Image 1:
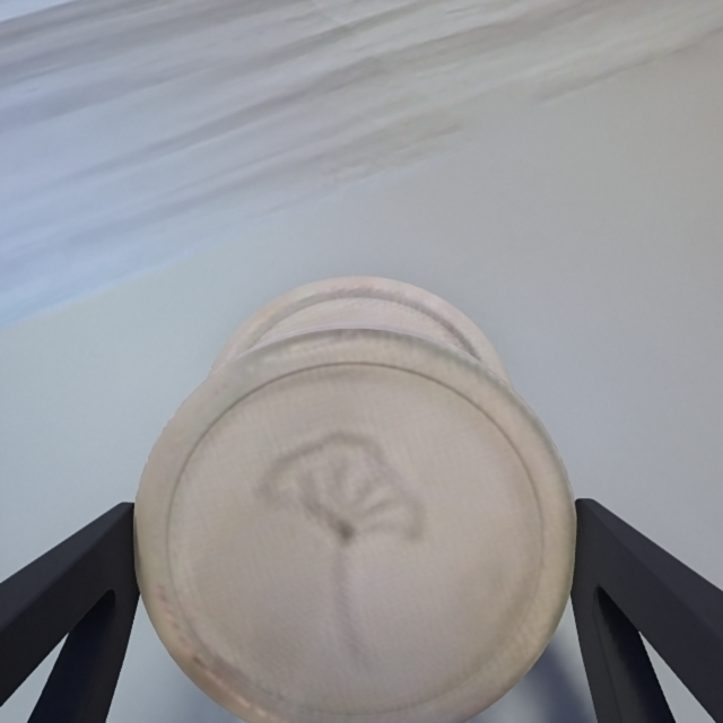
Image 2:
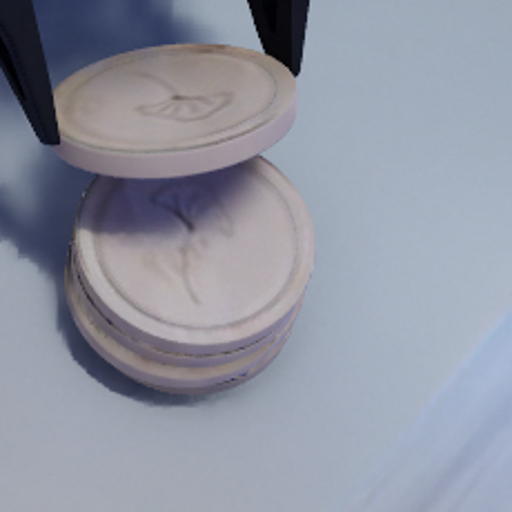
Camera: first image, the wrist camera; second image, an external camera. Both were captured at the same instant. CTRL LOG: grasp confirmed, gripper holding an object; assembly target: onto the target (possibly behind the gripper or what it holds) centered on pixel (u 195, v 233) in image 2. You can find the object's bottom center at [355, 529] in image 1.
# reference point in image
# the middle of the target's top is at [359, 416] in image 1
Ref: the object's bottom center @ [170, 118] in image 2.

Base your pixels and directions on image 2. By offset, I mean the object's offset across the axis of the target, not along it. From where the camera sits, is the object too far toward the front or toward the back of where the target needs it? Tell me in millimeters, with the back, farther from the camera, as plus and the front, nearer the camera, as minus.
+25 mm

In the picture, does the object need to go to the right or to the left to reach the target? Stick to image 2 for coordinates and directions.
It needs to go to the right.

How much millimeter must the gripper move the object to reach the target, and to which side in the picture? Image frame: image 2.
16 mm to the right

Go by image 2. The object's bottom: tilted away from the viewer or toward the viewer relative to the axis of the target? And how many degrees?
toward, 26 deg

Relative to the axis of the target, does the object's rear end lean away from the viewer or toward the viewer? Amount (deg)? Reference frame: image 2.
away, 26 deg

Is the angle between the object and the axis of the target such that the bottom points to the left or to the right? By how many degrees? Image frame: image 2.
right, 15 deg

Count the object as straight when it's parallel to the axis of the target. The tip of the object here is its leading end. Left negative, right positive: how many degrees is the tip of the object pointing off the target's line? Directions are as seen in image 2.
15°
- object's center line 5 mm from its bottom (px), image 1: [354, 541]
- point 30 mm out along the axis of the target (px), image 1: [360, 373]
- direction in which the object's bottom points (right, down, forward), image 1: [0.01, -0.15, 0.99]
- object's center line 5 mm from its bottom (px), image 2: [169, 104]
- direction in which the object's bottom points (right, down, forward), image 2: [0.13, 0.80, 0.59]
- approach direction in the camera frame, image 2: [-0.05, 0.43, 0.90]
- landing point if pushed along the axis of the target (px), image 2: [163, 161]
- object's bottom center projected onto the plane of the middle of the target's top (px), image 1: [354, 542]
